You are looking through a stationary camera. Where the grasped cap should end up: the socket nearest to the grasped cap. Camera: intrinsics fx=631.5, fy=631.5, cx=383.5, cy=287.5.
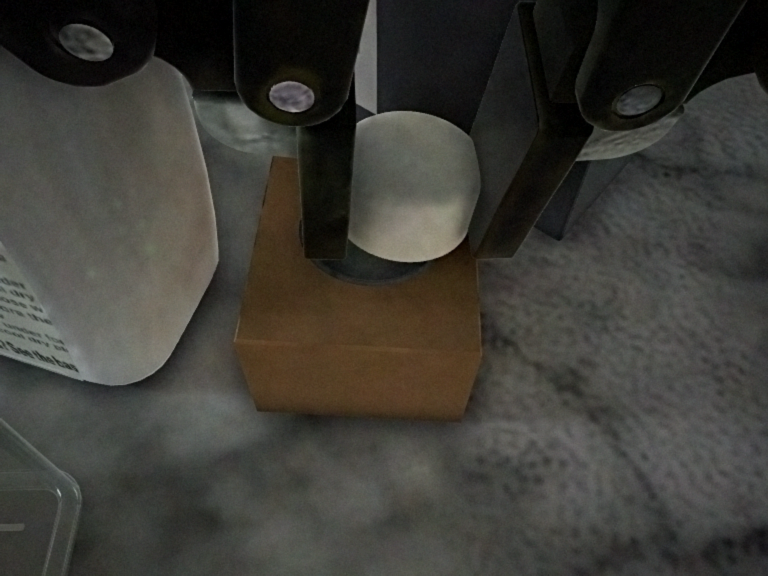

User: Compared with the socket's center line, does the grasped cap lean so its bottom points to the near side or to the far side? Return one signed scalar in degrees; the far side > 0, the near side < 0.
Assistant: -1.0
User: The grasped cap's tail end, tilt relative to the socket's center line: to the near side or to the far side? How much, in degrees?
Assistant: far side, 1.0 degrees
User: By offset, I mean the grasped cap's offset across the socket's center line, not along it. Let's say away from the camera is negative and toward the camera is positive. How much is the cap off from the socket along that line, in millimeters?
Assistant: +1.0 mm
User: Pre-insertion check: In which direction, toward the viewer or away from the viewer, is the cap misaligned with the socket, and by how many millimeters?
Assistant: Toward the viewer, 1.0 mm
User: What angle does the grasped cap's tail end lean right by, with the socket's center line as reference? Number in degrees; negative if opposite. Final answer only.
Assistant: 4.8
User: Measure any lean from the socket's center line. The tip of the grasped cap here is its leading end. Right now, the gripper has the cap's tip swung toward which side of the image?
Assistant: Left
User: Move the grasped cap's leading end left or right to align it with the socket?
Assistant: left
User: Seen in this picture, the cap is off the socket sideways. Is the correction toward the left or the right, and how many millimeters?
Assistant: Toward the left, 5.3 mm
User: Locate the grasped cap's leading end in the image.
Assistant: (402, 211)
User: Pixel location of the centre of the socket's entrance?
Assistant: (372, 228)
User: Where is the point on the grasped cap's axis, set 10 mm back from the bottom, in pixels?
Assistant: (409, 171)
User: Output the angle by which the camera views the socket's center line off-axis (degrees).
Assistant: 39.7 degrees
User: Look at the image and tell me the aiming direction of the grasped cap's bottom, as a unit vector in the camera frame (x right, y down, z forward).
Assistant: [-0.11, 0.57, 0.81]
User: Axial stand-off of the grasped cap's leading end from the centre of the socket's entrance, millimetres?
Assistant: 6.6 mm
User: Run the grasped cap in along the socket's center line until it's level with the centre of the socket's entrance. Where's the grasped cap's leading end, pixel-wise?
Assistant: (400, 233)
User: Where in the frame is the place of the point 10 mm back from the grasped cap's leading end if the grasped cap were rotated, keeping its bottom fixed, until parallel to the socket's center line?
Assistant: (404, 171)
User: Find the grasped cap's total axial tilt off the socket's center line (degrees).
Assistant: 4.9 degrees
